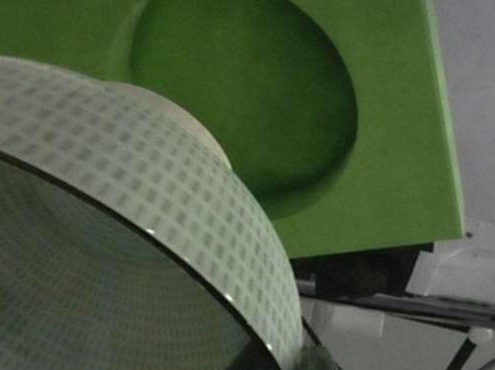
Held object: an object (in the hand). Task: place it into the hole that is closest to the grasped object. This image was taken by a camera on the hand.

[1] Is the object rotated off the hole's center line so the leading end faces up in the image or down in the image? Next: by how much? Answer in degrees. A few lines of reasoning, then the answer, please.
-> Leading end at (143, 165)
50 mm back along its center line: (37, 322)
If it were straight, that would be at (46, 282)
The difference has a component of 49.2 px down in the image
At about 4.33 px/mm, that's 49.2 / 4.33 = 11.4 mm
Its tail end leans asin(11.4 / 50) = 13° that way, so its leading end points up in the image
Answer: 13° up
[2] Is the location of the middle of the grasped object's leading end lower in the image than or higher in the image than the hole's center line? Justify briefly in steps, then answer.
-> Leading end at (143, 165), hole at (230, 112)
Gap along the axis ≈ 60.2 mm
Pushed straight in, it lands at (215, 79)
Its miss has a component of 32.1 px up in the image
Scale that way ≈ 3.09 px/mm
Offset = 32.1 / 3.09 = 10.4 mm
Answer: Higher
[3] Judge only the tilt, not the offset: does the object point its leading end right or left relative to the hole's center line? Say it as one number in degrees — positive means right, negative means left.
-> +7
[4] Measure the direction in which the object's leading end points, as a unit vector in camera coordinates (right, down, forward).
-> [0.23, -0.73, 0.64]
